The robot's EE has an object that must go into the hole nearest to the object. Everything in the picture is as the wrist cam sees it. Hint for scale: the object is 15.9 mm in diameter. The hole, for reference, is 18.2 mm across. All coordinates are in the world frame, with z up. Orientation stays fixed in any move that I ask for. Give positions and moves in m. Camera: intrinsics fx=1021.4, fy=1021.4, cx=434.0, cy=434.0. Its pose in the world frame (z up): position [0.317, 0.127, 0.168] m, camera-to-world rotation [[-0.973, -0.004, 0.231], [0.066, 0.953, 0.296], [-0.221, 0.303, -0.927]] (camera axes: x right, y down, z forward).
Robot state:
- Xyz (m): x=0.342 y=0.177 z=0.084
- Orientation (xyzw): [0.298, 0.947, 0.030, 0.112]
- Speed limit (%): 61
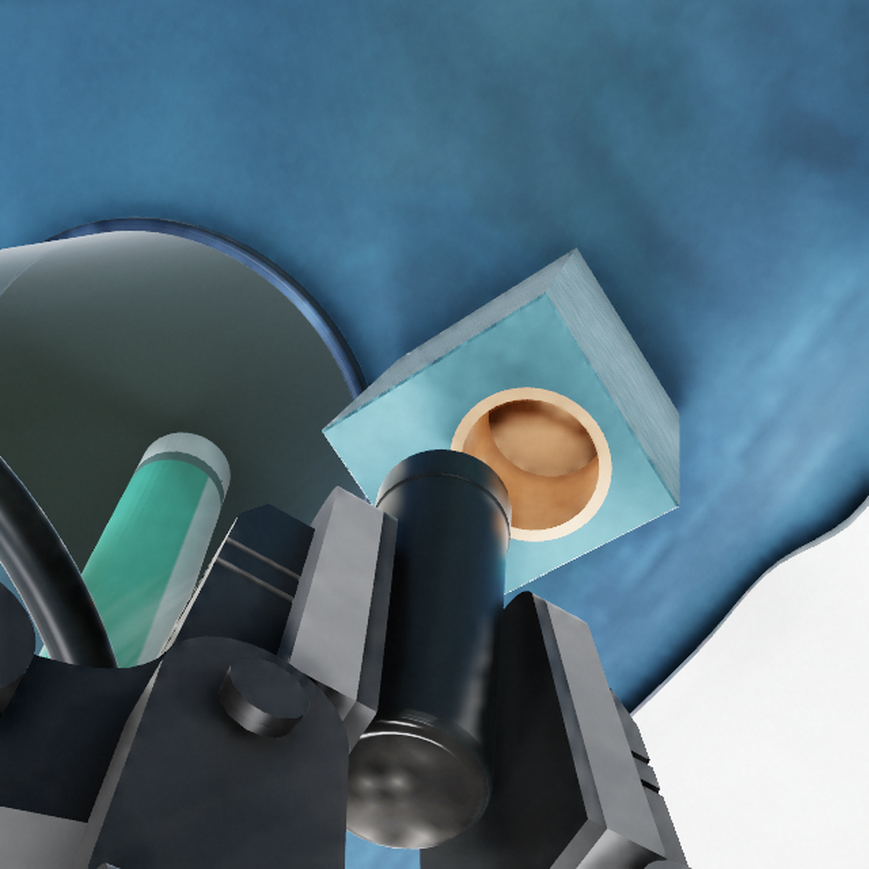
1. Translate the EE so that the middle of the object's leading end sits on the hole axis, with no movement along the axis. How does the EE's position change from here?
x=-0.008 y=0.000 z=0.000

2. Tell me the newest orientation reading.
[0.298, 0.947, 0.030, 0.112]

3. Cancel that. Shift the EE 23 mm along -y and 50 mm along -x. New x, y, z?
x=0.292 y=0.154 z=0.084
